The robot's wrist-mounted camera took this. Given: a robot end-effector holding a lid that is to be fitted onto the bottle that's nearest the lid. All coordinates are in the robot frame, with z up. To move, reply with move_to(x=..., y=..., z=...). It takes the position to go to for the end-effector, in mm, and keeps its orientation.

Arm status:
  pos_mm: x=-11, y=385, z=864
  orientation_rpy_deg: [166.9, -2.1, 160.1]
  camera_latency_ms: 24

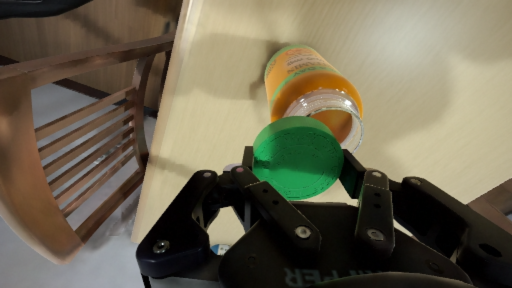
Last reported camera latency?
24 ms
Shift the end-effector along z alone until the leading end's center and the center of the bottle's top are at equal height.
move_to(x=-11, y=385, z=856)
